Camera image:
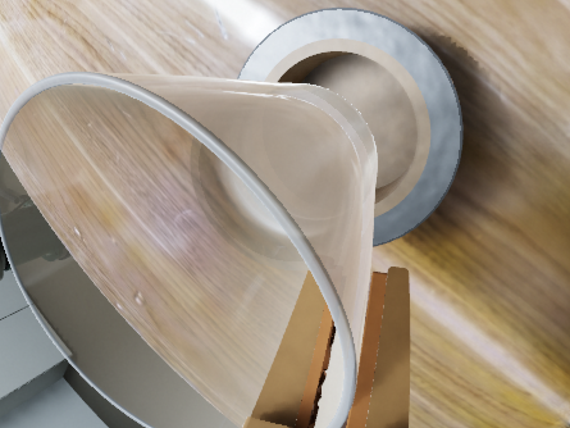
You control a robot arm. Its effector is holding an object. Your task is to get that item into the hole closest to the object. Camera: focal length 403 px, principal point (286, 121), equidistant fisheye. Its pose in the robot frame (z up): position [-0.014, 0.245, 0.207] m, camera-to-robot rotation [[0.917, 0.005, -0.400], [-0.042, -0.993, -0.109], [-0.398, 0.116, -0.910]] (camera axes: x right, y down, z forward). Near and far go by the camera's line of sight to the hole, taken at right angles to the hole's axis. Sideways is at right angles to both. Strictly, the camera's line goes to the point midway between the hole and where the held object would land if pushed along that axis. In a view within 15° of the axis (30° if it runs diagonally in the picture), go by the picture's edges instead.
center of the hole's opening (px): (335, 133)
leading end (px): (305, 155)
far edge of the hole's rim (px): (272, 167)
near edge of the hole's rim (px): (407, 94)
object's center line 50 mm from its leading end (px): (248, 205)
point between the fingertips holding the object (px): (357, 282)
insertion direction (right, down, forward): [0.40, -0.12, 0.91]
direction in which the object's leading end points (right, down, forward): [0.38, -0.22, 0.90]
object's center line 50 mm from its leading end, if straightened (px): (245, 188)
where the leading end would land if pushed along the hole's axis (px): (318, 149)

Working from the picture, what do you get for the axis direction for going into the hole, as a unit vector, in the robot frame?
[0.00, 0.00, -1.00]

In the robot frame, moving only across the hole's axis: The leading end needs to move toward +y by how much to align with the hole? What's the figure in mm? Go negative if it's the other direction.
+7.1

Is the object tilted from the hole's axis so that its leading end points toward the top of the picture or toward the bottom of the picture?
up

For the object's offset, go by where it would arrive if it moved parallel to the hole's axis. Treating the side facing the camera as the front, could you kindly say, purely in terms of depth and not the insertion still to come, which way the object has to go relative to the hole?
Toward the front

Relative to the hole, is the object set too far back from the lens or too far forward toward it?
Too far back from the lens, 10.4 mm.

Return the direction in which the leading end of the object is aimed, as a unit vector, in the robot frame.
[-0.01, 0.11, -0.99]

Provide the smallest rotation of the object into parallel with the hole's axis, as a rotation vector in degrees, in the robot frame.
[-6, -1, 0]

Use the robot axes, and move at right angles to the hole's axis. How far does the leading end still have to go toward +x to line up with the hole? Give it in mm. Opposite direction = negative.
+8.1
